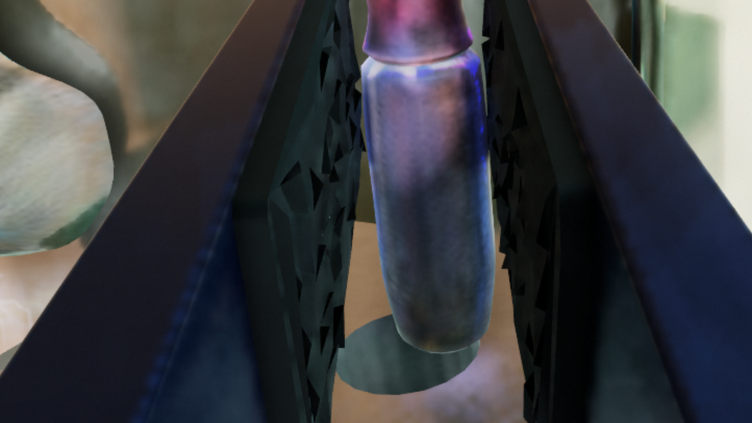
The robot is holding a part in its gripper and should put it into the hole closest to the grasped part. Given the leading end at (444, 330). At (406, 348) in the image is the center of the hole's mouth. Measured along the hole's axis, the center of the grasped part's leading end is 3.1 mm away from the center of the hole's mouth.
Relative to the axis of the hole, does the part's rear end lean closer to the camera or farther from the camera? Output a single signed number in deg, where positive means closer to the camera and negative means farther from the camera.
5

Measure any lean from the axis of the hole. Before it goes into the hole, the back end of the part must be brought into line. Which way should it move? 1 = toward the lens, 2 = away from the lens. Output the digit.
2

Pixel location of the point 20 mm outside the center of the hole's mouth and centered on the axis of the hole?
(383, 215)

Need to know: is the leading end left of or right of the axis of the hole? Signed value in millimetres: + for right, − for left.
5

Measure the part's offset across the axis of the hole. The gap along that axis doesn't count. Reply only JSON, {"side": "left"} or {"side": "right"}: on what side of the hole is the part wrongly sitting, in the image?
{"side": "right"}

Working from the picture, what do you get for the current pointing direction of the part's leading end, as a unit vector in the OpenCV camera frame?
[0.09, 0.92, 0.38]

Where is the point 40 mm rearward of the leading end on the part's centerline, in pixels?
(418, 40)

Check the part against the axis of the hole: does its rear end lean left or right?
right

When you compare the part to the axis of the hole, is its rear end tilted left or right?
right

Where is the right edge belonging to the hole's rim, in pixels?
(479, 336)

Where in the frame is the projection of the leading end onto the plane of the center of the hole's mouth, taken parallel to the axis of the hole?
(447, 350)

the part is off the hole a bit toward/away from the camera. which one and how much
toward, 2 mm

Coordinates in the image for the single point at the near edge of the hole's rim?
(412, 393)

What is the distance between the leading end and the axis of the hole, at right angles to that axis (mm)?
6 mm
